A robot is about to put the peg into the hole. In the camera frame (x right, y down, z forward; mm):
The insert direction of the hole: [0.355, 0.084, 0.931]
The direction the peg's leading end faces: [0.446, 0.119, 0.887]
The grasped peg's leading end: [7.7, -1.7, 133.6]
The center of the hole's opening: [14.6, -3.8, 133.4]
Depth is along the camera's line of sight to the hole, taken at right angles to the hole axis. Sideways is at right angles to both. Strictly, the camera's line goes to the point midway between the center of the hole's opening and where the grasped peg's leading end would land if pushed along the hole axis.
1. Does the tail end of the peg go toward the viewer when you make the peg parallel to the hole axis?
Yes

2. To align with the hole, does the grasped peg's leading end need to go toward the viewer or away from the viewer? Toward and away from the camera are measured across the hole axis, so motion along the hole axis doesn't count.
Toward

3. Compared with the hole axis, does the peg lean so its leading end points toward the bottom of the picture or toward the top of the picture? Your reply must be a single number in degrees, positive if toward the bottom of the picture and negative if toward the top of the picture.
0

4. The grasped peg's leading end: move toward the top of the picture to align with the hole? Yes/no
Yes
